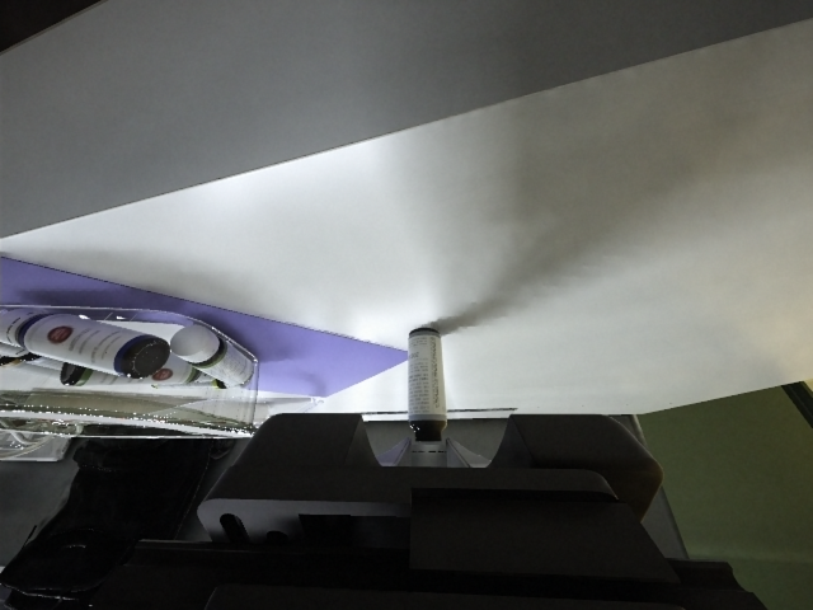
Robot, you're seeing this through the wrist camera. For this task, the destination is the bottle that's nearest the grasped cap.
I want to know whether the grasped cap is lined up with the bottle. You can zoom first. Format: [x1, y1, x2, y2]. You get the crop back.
[370, 400, 500, 530]
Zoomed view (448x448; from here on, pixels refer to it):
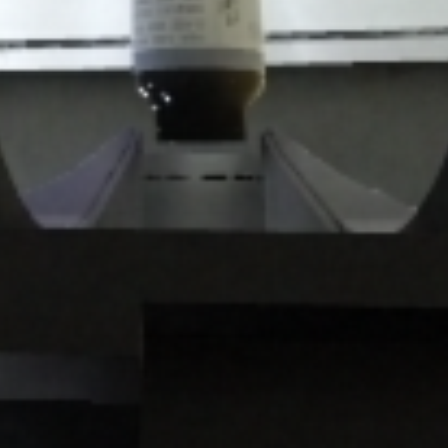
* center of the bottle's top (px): (201, 142)
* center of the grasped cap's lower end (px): (201, 154)
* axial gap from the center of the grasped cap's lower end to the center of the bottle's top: 1.9 mm
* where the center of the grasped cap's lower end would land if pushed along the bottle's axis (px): (201, 142)

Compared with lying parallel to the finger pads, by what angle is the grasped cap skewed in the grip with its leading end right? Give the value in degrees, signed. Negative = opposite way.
0

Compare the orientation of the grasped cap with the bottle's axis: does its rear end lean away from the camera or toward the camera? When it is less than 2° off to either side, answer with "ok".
ok
